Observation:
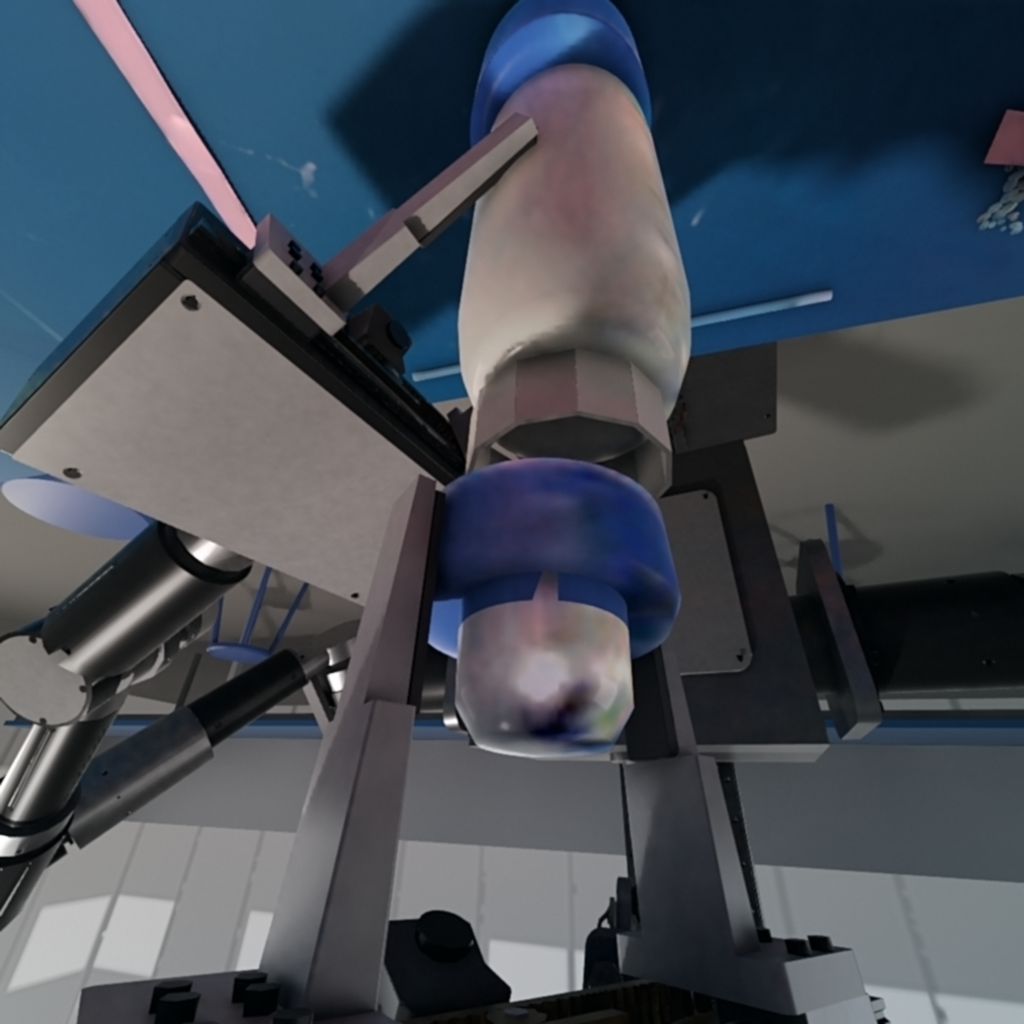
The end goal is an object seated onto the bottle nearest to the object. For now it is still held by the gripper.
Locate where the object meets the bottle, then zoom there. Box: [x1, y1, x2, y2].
[230, 420, 750, 940]
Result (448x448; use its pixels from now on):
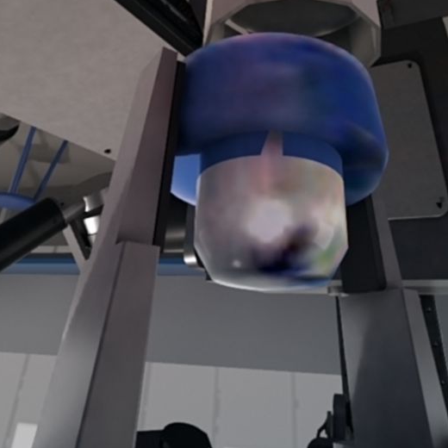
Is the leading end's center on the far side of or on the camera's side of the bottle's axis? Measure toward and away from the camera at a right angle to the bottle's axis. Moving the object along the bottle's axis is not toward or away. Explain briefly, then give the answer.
Leading end at (268, 102), bottle at (290, 54)
Gap along the axis ≈ 14.6 mm
Pushed straight on, it lands at (268, 61)
Its miss has a component of 6.8 px away from the camera
Scale that way ≈ 1.81 px/mm
Offset = 6.8 / 1.81 = 3.8 mm
So: far side
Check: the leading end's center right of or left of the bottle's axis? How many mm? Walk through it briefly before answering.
Leading end at (268, 102), bottle at (290, 54)
Gap along the axis ≈ 14.6 mm
Pushed straight on, it lands at (268, 61)
Its miss has a component of 22.4 px left
Scale that way ≈ 3.23 px/mm
Offset = 22.4 / 3.23 = 6.9 mm
So: left, 6.9 mm
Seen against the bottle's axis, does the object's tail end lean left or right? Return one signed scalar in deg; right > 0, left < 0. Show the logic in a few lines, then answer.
Leading end at (268, 102)
50 mm back along its center line: (270, 290)
If it were straight, that would be at (267, 292)
The difference has a component of 2.9 px right
At about 4.4 px/mm, that's 2.9 / 4.4 = 0.7 mm
Its tail end leans asin(0.7 / 50) = 1° that way, so its leading end points left
So: +1
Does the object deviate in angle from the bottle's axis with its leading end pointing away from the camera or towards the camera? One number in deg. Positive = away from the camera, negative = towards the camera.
+6
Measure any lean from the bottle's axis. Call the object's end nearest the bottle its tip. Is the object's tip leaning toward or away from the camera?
It's leaning away from the camera.
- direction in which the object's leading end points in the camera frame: [0.03, -0.80, 0.60]
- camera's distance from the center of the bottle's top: 12.5 cm
